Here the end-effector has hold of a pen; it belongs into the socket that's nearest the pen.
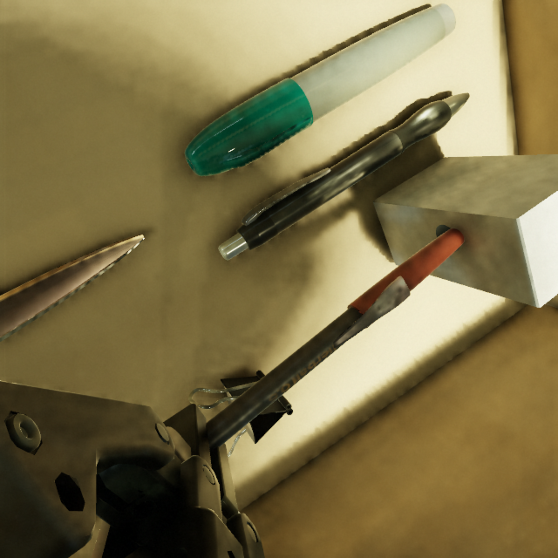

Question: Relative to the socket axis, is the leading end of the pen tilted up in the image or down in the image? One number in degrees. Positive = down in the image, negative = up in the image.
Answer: -4

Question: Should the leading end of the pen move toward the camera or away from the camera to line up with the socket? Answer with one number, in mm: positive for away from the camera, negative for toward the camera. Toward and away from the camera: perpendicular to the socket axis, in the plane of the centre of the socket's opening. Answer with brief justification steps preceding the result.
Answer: Leading end at (457, 235), socket at (447, 238)
Gap along the axis ≈ 0.8 mm
Pushed straight in, it lands at (458, 234)
Its miss has a component of 11.0 px toward the camera
Scale that way ≈ 1.46 px/mm
Offset = 11.0 / 1.46 = 7.5 mm
Answer: 7.5

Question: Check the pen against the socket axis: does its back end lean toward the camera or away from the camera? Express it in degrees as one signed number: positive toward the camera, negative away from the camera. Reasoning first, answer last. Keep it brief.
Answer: Leading end at (457, 235)
50 mm back along its center line: (368, 308)
If it were straight, that would be at (360, 300)
The difference has a component of 1.5 px toward the camera
At about 0.99 px/mm, that's 1.5 / 0.99 = 1.5 mm
Its back end leans asin(1.5 / 50) = 2° that way, so its leading end points away from the camera
Answer: 2

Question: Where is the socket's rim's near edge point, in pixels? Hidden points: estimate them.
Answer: (455, 233)

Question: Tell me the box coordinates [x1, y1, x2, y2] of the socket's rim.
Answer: [435, 224, 459, 251]

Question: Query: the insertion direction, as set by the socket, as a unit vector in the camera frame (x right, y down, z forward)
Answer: [0.82, -0.51, 0.25]

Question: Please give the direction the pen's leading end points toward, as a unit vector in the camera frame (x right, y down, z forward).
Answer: [0.77, -0.57, 0.29]
